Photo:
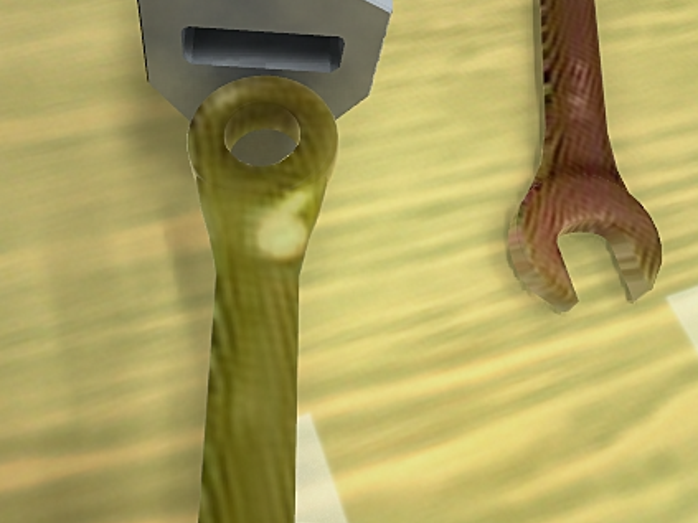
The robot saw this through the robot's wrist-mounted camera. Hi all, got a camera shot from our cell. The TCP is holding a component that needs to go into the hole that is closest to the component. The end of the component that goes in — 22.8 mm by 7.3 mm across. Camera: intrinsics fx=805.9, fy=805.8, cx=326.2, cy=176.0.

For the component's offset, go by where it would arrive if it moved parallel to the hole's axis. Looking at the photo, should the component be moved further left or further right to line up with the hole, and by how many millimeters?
Further left, 1 mm
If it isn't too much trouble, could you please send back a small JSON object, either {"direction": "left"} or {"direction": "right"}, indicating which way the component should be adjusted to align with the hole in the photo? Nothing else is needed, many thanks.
{"direction": "left"}
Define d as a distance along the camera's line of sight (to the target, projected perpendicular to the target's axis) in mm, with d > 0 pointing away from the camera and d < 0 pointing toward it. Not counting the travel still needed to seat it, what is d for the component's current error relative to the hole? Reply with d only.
8
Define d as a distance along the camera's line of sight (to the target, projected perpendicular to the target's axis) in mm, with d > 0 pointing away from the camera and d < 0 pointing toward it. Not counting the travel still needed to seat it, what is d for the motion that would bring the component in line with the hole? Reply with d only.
-8
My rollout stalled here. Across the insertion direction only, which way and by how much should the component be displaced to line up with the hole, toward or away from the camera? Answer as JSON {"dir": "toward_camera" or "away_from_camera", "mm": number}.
{"dir": "toward_camera", "mm": 8}
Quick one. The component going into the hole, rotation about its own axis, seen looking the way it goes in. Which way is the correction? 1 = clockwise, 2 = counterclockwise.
1
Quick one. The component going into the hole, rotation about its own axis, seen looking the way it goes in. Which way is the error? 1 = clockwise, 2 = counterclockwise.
2
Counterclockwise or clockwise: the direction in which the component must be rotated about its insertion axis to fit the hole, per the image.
clockwise
